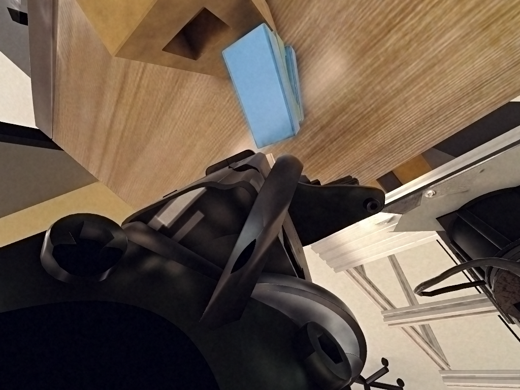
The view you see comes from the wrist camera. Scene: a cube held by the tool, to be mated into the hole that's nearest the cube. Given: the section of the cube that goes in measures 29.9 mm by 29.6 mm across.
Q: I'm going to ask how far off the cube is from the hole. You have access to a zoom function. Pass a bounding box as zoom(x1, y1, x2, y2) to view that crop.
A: zoom(80, 0, 330, 250)
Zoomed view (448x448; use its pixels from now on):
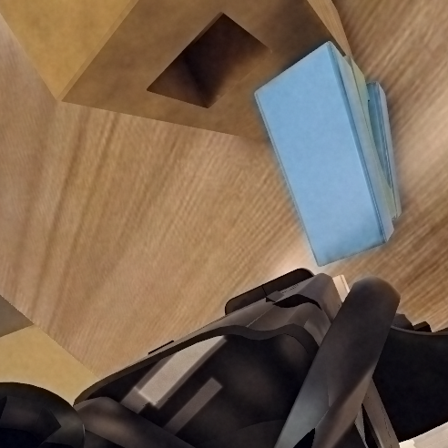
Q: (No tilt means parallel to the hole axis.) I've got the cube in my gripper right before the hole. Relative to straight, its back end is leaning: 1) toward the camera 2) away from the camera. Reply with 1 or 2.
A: 1
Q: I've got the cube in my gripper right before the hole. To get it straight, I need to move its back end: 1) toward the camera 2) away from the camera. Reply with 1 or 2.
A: 2
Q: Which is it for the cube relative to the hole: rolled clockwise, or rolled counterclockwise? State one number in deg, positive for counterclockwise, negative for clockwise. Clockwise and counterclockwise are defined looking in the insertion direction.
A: -17
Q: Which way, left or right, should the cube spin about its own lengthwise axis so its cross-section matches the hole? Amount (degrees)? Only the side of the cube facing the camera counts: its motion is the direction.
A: left, 17 degrees
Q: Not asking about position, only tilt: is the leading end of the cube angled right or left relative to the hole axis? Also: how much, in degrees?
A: right, 1 degree
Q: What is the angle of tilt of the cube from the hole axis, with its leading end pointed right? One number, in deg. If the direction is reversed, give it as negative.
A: 1
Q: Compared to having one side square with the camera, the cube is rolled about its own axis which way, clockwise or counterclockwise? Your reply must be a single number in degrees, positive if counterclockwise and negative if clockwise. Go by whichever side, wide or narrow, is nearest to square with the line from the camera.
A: 8
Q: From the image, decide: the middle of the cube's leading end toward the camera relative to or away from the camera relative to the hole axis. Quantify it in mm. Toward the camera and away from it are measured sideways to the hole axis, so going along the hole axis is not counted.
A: toward, 2.1 mm
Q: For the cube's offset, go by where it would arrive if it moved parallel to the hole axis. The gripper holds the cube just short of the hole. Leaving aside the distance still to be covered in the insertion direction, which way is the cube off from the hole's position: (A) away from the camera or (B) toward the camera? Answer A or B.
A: B
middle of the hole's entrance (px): (213, 69)
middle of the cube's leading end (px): (309, 289)
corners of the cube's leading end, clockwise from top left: (270, 307), (340, 274), (343, 274), (286, 300)
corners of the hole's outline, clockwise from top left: (220, 10), (273, 51), (208, 108), (145, 90)
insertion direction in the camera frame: [-0.43, -0.84, -0.33]
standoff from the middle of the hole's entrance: 80.6 mm
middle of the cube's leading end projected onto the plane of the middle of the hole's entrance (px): (204, 70)
